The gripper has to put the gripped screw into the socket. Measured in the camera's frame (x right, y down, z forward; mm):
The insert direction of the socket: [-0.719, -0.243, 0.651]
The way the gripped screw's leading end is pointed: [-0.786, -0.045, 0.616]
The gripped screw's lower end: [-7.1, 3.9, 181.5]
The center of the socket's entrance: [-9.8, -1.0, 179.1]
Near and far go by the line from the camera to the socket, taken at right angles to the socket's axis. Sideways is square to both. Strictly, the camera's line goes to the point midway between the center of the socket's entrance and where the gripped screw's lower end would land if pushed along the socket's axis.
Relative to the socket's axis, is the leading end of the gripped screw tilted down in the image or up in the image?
down

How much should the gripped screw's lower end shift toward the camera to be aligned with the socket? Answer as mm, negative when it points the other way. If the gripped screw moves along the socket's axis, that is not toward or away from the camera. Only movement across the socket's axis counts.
5

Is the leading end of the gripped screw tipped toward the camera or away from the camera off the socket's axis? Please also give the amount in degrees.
toward, 1 degree

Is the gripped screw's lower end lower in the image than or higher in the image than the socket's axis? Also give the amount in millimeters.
lower, 4 mm
